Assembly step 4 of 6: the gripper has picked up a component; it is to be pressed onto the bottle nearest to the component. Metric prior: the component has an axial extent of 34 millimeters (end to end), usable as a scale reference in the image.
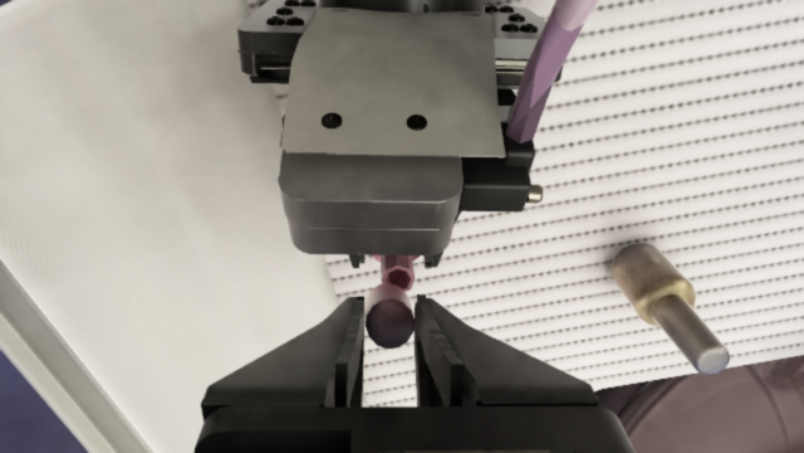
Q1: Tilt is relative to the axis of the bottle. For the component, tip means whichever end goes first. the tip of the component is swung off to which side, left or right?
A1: left

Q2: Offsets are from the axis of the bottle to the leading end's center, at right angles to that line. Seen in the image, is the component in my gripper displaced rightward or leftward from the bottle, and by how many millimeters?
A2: Leftward, 4.2 mm

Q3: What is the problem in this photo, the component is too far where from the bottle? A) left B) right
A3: A

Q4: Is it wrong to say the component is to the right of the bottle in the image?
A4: Yes

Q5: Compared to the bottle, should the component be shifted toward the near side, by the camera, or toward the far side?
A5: Toward the near side, 1.9 mm.

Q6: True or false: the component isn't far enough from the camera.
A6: False

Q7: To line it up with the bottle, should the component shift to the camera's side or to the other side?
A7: the camera's side

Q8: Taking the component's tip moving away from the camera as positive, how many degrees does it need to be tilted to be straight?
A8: -24°
